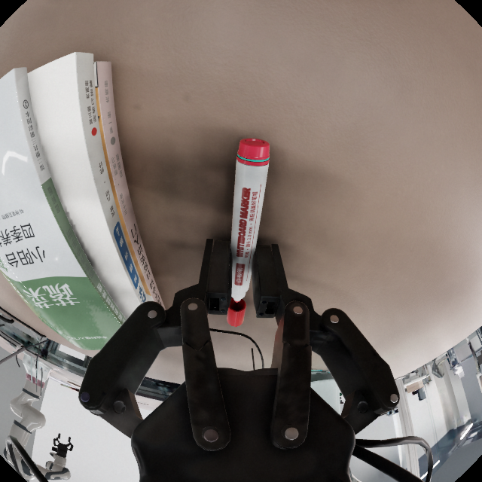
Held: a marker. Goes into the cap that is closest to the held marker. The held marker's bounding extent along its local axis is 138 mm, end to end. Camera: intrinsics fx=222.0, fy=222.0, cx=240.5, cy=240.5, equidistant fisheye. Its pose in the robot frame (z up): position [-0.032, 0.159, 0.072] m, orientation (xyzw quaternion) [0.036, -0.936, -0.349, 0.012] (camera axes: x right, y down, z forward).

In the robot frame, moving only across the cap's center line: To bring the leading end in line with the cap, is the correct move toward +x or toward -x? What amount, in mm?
-x, 0.4 mm
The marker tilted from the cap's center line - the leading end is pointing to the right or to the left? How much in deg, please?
0°
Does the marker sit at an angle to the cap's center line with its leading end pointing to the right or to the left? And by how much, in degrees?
0°
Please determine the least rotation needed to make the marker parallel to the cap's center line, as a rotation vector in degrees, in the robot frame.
[1, 0, 0]
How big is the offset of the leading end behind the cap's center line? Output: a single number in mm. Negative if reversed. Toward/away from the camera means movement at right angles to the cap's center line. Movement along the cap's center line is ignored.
-0.6
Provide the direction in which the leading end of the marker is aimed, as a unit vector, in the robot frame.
[0.00, 1.00, -0.02]
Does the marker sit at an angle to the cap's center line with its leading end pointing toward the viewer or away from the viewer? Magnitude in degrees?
away, 1°
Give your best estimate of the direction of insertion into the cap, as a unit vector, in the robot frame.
[0.00, 1.00, 0.00]
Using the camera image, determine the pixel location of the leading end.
(236, 301)
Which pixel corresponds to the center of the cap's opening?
(237, 304)
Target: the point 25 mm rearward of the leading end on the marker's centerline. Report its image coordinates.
(238, 285)
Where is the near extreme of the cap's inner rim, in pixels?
(236, 310)
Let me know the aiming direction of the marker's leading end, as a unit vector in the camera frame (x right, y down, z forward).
[-0.08, 0.74, 0.67]
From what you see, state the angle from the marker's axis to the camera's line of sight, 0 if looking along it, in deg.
32°
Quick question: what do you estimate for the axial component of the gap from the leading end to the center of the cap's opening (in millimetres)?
5.0 mm
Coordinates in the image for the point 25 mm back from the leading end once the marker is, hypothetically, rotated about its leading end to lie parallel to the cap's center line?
(238, 284)
